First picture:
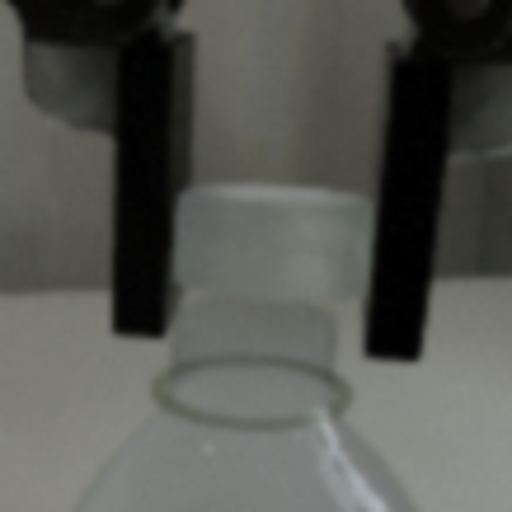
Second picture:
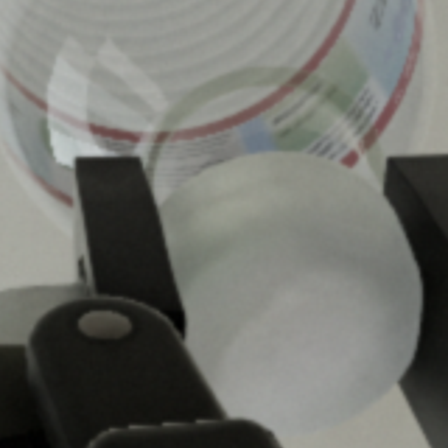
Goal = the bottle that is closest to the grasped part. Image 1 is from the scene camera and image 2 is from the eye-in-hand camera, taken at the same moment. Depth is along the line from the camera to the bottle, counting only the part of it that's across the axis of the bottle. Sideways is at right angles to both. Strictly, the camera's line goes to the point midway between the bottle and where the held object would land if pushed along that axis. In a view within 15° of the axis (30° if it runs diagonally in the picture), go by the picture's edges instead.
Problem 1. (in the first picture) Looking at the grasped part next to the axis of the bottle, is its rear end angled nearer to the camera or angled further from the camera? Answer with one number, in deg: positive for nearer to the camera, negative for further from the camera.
-4
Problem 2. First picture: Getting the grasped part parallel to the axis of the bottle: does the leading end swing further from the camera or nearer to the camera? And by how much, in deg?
4° further
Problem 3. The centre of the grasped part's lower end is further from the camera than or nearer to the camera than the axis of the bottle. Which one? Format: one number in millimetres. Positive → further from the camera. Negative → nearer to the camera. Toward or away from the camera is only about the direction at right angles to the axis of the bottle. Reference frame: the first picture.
2.6
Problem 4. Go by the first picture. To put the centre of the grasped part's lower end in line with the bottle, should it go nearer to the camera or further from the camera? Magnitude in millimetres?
2.6 mm nearer
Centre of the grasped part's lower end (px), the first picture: (271, 280)
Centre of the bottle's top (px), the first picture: (254, 317)
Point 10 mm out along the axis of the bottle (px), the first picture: (256, 245)
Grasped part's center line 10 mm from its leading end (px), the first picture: (276, 207)
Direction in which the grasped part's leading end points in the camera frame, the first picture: [-0.04, 0.97, 0.22]
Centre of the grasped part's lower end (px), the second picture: (267, 268)
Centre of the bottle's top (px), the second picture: (280, 225)
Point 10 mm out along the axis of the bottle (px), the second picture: (300, 270)
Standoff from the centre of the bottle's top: 4.5 mm
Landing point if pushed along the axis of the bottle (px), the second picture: (259, 248)
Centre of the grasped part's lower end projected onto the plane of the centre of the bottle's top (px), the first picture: (270, 312)
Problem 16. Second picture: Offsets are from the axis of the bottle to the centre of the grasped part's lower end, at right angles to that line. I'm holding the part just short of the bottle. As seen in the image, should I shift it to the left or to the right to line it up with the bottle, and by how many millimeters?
To the right, 3.0 mm
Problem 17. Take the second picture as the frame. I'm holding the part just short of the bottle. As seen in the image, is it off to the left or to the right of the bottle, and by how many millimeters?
To the left, 3.0 mm
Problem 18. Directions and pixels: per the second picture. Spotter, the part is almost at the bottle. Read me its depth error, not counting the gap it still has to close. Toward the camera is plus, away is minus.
-1.6 mm
